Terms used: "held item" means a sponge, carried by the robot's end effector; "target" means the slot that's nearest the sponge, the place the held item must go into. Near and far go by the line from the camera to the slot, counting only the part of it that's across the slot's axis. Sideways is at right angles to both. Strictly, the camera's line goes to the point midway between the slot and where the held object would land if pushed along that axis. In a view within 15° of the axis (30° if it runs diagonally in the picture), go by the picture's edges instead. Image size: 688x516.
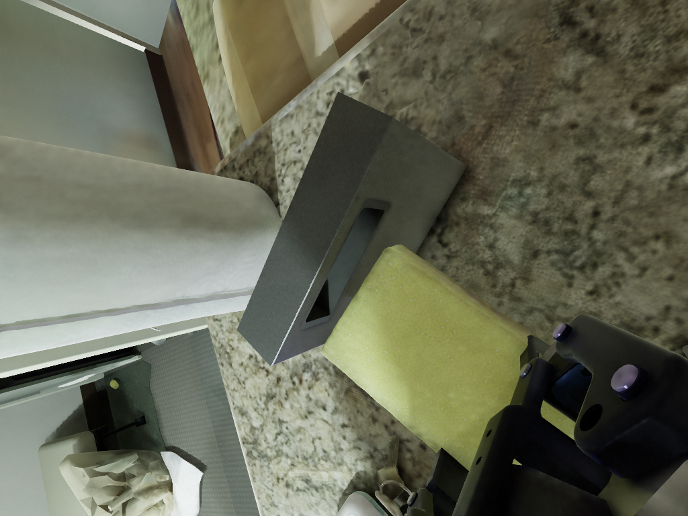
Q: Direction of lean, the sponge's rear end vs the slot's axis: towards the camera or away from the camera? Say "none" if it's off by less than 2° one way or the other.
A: Away

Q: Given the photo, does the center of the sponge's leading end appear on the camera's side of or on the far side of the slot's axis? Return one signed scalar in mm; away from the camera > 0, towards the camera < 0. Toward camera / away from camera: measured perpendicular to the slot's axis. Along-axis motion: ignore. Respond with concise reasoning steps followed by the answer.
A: Leading end at (357, 297), slot at (344, 267)
Gap along the axis ≈ 14.9 mm
Pushed straight in, it lands at (337, 281)
Its miss has a component of 3.2 px away from the camera
Scale that way ≈ 0.78 px/mm
Offset = 3.2 / 0.78 = 4.1 mm
Answer: 4.1
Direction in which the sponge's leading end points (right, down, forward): [-0.77, -0.57, 0.30]
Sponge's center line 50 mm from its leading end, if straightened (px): (436, 361)
